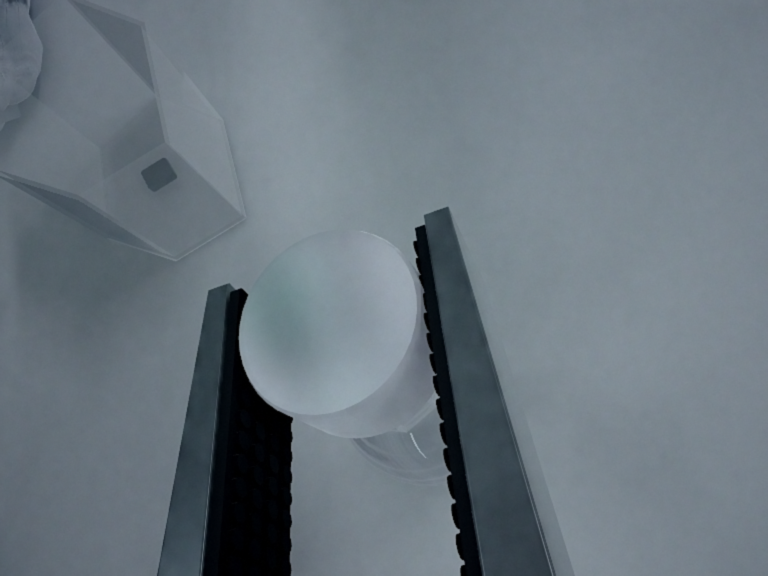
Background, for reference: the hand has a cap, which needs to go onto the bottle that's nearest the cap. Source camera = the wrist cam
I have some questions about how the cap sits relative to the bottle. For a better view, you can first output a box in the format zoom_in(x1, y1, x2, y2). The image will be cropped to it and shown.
zoom_in(270, 230, 590, 550)
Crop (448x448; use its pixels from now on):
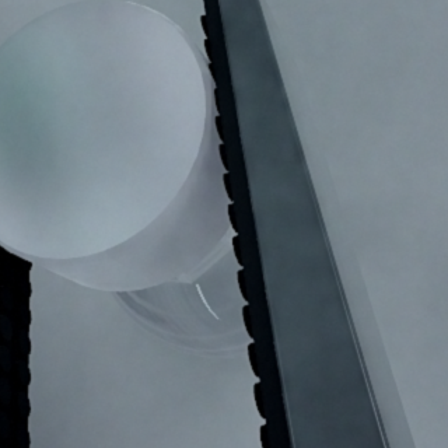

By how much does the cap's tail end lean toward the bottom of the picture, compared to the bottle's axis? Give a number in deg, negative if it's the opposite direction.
-9

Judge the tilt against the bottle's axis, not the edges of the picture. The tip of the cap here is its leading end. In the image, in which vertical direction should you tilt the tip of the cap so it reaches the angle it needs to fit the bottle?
Up

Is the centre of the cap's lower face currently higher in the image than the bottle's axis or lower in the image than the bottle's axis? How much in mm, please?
lower, 0.8 mm

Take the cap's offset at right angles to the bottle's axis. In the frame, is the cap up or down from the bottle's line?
It's down from the line in the frame.

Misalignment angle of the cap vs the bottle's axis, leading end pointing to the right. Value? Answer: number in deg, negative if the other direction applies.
+11

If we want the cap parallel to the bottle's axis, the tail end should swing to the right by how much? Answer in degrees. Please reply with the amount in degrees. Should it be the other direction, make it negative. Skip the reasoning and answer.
+11
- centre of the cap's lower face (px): [135, 169]
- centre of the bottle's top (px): [155, 203]
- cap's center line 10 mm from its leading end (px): [104, 145]
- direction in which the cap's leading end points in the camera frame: [0.35, 0.38, 0.86]
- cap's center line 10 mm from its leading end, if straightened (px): [119, 156]
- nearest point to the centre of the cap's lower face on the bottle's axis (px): [102, 164]
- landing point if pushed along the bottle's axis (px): [180, 207]
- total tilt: 14 degrees
